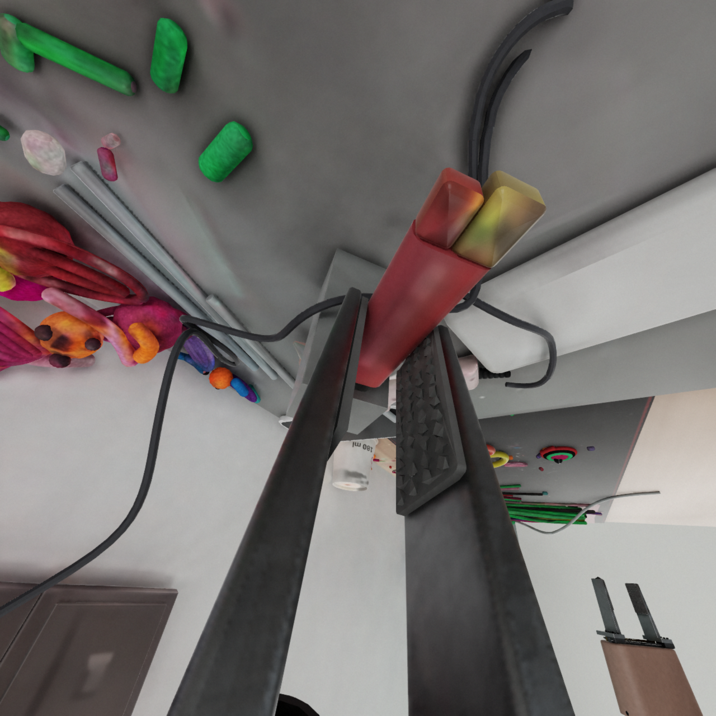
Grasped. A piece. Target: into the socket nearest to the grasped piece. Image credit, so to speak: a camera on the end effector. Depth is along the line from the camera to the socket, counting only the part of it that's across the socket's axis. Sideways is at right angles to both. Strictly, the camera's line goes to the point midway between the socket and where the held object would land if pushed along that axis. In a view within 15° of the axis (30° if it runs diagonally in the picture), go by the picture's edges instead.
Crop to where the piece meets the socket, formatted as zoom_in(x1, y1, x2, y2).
zoom_in(290, 160, 550, 420)
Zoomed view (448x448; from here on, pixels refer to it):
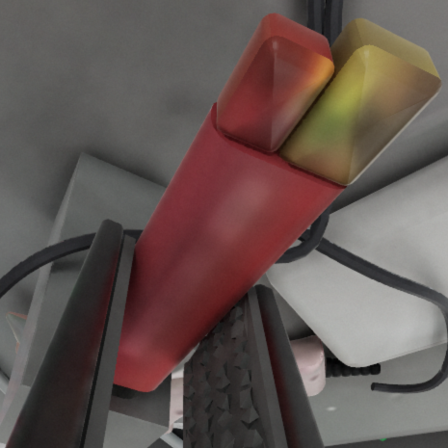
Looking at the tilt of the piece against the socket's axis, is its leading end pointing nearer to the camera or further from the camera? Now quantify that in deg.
3° further
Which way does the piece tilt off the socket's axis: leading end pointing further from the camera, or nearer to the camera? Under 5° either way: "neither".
neither
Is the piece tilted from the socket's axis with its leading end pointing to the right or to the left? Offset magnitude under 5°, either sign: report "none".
none
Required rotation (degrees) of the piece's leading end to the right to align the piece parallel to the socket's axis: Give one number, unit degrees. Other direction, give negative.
-1
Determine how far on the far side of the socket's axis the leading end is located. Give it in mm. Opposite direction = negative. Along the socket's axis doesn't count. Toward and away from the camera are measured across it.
0.0
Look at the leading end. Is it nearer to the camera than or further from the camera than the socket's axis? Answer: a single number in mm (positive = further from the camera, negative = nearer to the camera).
0.0
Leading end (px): (118, 366)
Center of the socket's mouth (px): (100, 367)
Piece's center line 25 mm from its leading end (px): (160, 309)
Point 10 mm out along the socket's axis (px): (115, 346)
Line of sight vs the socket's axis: 36°
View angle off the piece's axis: 34°
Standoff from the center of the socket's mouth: 4.5 mm
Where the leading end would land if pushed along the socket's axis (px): (111, 375)
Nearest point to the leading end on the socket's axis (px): (106, 358)
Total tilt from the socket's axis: 4°
